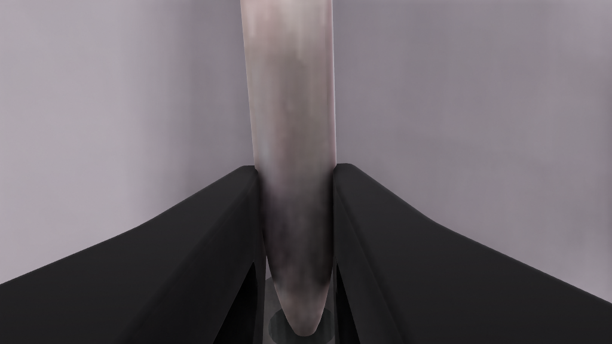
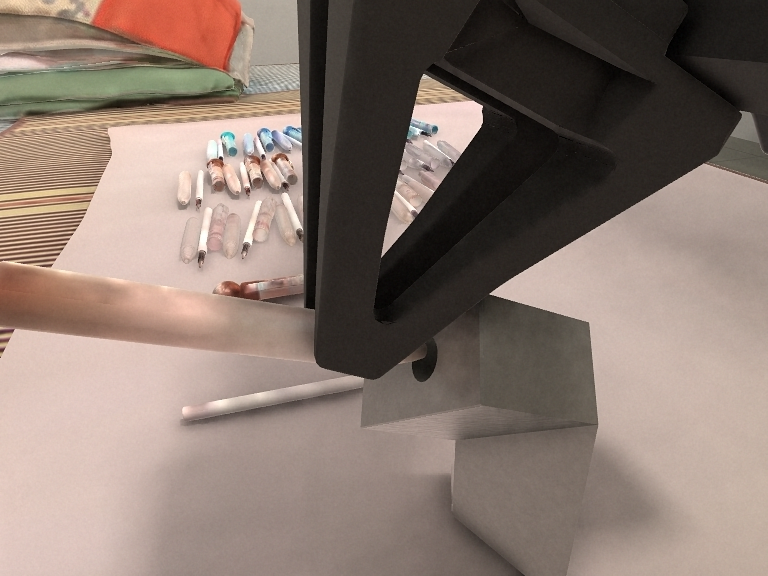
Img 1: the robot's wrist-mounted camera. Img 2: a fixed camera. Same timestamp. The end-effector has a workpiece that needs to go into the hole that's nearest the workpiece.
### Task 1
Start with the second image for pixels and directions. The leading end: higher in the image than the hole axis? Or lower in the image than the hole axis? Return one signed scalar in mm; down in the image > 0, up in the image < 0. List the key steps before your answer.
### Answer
Leading end at (423, 350), hole at (424, 358)
Gap along the axis ≈ 0.9 mm
Pushed straight in, it lands at (426, 351)
Its miss has a component of 7.5 px up in the image
Scale that way ≈ 4.39 px/mm
Offset = 7.5 / 4.39 = 1.7 mm
Answer: -1.7
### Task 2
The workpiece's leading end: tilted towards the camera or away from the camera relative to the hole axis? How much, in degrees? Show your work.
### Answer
If it were straight, the workpiece would be seen about 59° from end-on
It's seen about 61° from end-on
Its back end leans 61 - 59 = 2° away from the camera, so its leading end points towards the camera
Answer: towards, 2 degrees
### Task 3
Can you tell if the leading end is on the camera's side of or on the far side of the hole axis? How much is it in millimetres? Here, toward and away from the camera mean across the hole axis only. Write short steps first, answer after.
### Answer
The second image: leading end at (423, 350), hole at (424, 358)
The first image: leading end at (304, 329), hole at (302, 325)
Let g be the gap along the axis, d the offset away from the second image's camera, and s the offset downward in the second image
s ≈ -1.7 mm
In the second image it looks 0.5 mm out along the axis: 0.85 g + 0.52 d = 0.5
In the first image it looks 0.3 mm across the axis (right is positive): 0.91 d - 0.41 s = 0.3
Solving: g = 0.9 mm, d = -0.4 mm
Answer: camera's side, 0.4 mm
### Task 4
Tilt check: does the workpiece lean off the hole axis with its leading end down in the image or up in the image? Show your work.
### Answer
Leading end at (423, 350)
50 mm back along its center line: (195, 320)
If it were straight, that would be at (199, 303)
The difference has a component of 16.9 px down in the image
At about 5.33 px/mm, that's 16.9 / 5.33 = 3.2 mm
Its back end leans asin(3.2 / 50) = 4° that way, so its leading end points up in the image
Answer: up
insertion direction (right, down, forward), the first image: [0.04, 0.88, 0.48]
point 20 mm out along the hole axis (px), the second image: (345, 342)
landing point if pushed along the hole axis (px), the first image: (305, 333)
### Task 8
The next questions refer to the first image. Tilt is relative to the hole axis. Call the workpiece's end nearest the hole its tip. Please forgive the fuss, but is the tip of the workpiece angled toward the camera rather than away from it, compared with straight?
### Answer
Yes
